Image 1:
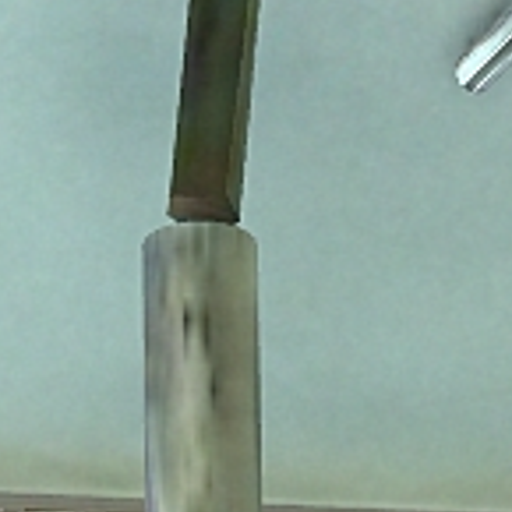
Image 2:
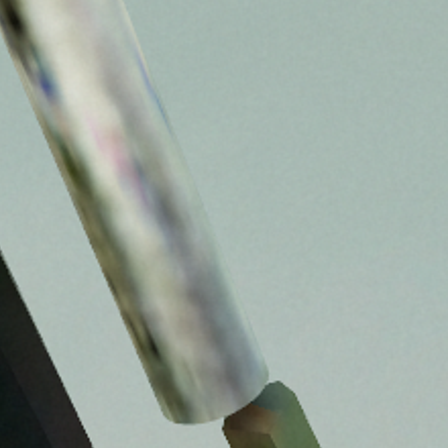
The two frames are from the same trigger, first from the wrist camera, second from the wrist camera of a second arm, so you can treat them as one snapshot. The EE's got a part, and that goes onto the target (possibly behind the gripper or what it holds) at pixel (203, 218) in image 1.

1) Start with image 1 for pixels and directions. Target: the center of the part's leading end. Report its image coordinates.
(200, 247)

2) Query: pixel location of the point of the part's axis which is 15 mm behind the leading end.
(202, 384)

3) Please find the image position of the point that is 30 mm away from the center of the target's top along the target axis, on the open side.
(187, 474)

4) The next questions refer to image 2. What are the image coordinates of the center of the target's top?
(254, 405)

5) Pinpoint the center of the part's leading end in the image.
(214, 390)

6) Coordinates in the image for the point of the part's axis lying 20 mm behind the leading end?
(151, 236)

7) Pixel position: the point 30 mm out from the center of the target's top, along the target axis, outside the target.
(153, 196)

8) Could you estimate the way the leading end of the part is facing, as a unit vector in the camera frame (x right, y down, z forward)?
[0.39, 0.74, 0.55]

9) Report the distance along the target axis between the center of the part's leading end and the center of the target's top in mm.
5.7 mm

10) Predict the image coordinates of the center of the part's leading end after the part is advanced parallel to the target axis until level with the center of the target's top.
(233, 428)

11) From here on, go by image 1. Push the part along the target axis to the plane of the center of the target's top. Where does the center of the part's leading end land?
(203, 198)

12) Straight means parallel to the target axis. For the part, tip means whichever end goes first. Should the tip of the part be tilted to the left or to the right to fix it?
The tip should be tilted to the right.

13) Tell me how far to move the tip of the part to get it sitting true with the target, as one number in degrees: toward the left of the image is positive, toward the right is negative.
-4°

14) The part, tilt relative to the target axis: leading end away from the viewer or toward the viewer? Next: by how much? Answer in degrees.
6 degrees toward

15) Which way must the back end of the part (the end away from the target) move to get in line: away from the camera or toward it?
Toward it

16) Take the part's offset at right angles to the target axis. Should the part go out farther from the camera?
Yes

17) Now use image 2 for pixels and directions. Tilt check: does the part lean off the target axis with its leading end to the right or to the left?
Left

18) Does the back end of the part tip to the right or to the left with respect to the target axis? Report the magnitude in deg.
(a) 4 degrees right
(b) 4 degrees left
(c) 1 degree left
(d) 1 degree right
a

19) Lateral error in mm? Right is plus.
-3.2 mm

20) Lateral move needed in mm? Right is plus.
3.2 mm
